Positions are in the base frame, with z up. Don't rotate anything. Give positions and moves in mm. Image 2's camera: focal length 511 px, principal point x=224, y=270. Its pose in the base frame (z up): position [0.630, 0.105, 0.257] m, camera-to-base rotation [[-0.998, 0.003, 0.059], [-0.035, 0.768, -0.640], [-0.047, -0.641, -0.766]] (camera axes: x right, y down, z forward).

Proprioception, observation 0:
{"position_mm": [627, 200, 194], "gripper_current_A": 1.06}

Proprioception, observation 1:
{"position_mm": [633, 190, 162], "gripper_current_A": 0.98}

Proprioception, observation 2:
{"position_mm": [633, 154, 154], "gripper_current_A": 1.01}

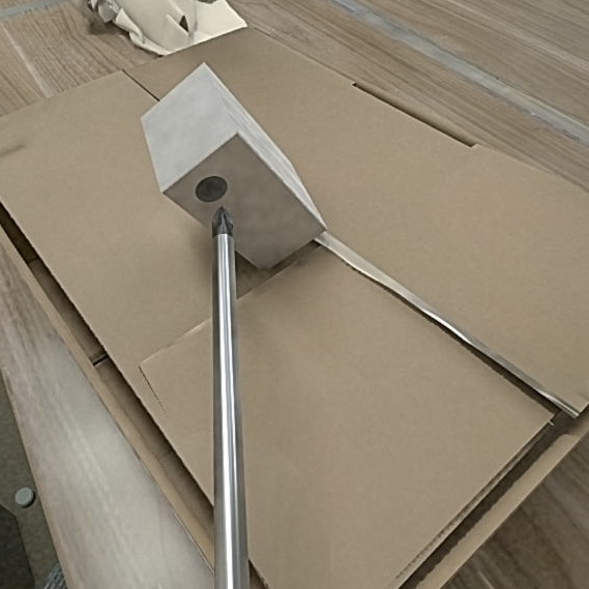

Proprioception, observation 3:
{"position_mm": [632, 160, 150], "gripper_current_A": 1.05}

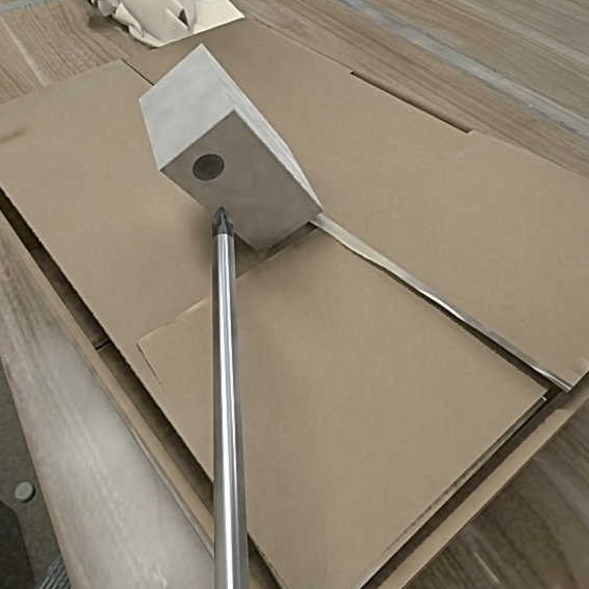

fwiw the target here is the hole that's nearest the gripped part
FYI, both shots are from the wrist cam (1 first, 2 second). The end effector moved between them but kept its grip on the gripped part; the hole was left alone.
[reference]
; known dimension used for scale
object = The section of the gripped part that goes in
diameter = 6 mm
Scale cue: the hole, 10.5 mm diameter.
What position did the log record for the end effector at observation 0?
[627, 200, 194]

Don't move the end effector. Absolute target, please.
[632, 160, 150]
